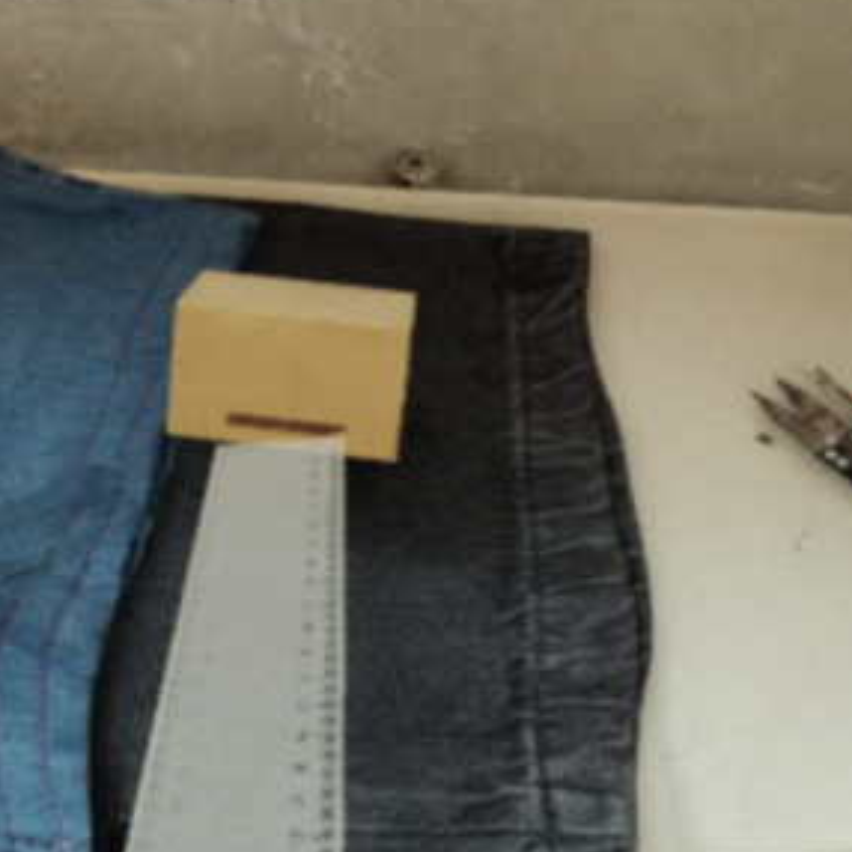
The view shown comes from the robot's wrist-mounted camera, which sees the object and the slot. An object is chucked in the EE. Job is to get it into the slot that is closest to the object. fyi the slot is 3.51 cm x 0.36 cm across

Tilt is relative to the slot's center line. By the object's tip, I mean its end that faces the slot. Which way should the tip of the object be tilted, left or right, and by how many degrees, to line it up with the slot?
Right, 5 degrees
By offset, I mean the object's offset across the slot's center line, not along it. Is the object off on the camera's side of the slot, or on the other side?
the camera's side
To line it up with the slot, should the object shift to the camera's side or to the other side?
the other side
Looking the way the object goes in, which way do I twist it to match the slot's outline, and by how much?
Clockwise, 10°
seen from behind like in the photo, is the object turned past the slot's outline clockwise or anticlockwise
anticlockwise
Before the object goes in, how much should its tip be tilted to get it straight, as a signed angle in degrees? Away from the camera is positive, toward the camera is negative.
+2°
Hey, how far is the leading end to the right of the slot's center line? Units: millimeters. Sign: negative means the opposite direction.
0.6
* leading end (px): (280, 444)
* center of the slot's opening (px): (285, 425)
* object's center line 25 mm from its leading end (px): (276, 480)
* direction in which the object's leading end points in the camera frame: [0.04, -0.24, 0.97]
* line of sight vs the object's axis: 21°
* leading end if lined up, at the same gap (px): (270, 464)
